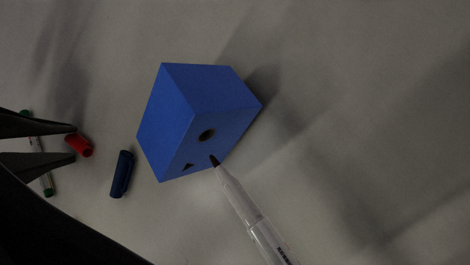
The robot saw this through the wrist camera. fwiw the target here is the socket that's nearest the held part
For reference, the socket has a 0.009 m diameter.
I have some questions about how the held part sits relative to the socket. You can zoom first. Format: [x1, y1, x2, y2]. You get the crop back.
[150, 100, 270, 220]
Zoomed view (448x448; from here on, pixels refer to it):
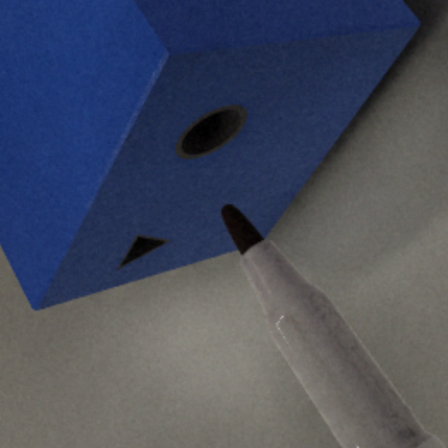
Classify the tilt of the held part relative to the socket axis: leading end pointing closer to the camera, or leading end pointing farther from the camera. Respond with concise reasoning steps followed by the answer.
If it were straight, the held part would be seen about 67° from end-on
It's seen about 71° from end-on
Its rear end leans 71 - 67 = 4° farther from the camera, so its leading end points closer to the camera
Answer: Closer
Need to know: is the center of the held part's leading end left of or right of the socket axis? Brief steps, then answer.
Leading end at (224, 206), socket at (211, 132)
Gap along the axis ≈ 11.8 mm
Pushed straight in, it lands at (179, 133)
Its miss has a component of 28.1 px left
Scale that way ≈ 7.72 px/mm
Offset = 28.1 / 7.72 = 3.6 mm
Answer: Left
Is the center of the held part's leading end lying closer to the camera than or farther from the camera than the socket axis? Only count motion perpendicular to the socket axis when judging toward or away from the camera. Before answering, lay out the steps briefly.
Leading end at (224, 206), socket at (211, 132)
Gap along the axis ≈ 11.8 mm
Pushed straight in, it lands at (179, 133)
Its miss has a component of 16.5 px closer to the camera
Scale that way ≈ 3.5 px/mm
Offset = 16.5 / 3.5 = 4.7 mm
Answer: Closer
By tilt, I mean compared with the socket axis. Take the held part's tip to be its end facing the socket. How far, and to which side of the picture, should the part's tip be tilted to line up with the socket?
2° to the right
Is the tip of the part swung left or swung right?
It's swung left.
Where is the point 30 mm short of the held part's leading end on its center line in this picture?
(366, 414)
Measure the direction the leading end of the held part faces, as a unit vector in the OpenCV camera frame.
[-0.57, -0.75, 0.34]
